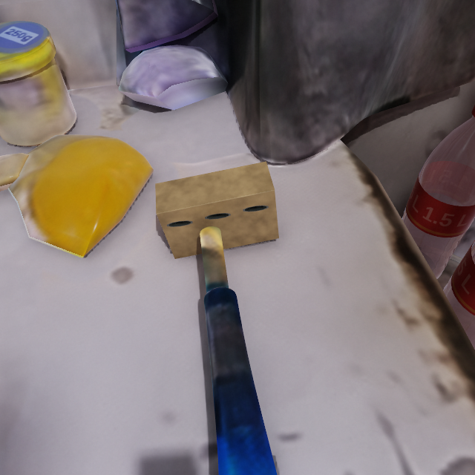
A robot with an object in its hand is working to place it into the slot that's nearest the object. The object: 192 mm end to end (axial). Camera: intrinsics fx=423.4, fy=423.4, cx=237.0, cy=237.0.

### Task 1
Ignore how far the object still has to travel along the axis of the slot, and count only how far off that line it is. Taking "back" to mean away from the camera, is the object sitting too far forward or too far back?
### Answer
too far back

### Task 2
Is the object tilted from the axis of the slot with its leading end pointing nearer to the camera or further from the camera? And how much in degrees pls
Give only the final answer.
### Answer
1° nearer

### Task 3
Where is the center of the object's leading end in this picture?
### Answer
(209, 226)

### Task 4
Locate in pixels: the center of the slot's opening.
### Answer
(217, 216)

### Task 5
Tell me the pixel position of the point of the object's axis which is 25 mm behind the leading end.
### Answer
(213, 258)

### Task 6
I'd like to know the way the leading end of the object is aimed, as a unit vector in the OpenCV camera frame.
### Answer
[-0.14, -0.76, 0.64]

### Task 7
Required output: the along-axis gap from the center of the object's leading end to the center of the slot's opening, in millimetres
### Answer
6.0

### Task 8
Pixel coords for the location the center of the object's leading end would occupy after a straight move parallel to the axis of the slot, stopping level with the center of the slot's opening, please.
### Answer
(208, 219)

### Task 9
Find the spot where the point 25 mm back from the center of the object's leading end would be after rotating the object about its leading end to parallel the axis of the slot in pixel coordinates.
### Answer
(213, 257)
